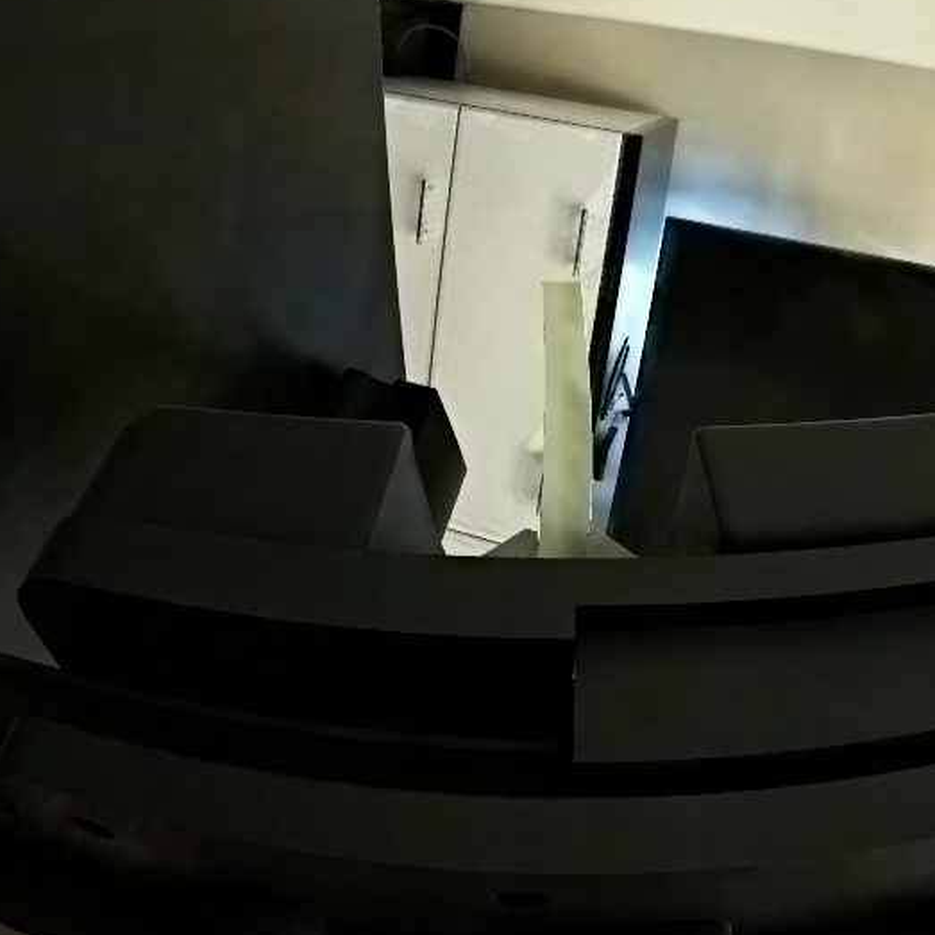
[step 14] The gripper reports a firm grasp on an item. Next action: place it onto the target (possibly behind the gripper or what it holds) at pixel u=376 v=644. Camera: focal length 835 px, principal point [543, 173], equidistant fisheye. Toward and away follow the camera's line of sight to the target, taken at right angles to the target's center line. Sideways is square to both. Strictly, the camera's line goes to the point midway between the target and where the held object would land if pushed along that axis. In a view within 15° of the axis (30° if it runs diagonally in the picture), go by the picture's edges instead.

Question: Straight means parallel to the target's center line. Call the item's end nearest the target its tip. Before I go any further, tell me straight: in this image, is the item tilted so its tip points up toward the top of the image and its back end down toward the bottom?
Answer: No
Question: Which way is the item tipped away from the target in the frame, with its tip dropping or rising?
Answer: dropping
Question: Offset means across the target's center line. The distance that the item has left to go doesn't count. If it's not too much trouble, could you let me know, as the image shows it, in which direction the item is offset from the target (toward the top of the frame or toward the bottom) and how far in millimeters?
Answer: Toward the top of the frame, 45 mm
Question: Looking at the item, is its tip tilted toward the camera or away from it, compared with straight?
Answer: toward
